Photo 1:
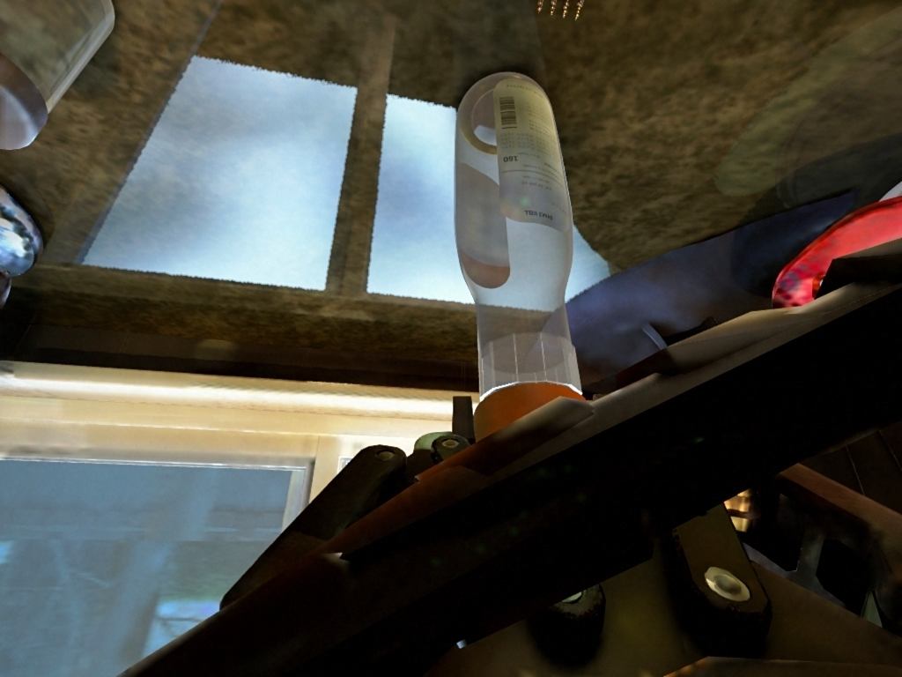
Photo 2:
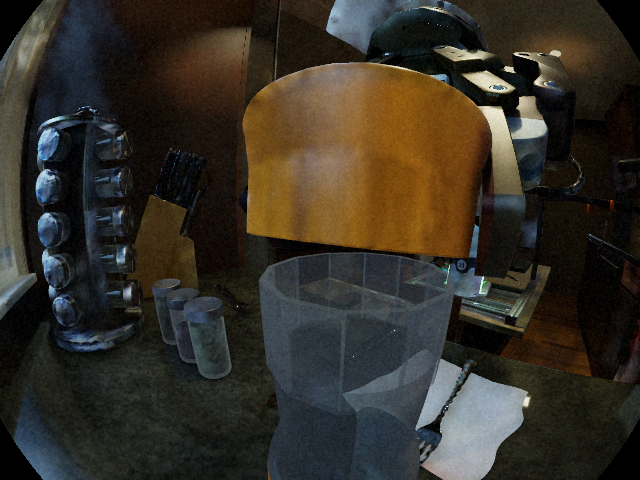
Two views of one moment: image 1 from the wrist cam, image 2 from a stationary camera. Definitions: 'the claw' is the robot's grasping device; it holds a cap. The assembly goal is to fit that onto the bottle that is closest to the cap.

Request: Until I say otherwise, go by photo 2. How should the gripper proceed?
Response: Tilt the cap's tail end 4.7° left and 9.0° toward the camera, pivoting on its leading end. Then push it straight on.

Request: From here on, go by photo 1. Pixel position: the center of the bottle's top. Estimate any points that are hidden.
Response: (529, 400)

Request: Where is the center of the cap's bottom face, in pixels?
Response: (530, 413)

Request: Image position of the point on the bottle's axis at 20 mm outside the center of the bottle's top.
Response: (534, 449)

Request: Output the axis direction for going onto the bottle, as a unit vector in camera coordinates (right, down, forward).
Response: [0.00, -0.88, 0.48]

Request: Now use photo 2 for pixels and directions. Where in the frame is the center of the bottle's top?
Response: (358, 272)

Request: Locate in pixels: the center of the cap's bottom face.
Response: (357, 246)

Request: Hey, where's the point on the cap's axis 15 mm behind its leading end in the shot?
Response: (364, 175)

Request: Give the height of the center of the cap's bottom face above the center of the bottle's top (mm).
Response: 5.6 mm

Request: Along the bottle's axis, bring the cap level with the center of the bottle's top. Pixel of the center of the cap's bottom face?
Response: (356, 272)

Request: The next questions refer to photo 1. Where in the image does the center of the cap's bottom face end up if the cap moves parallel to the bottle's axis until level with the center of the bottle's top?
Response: (528, 400)
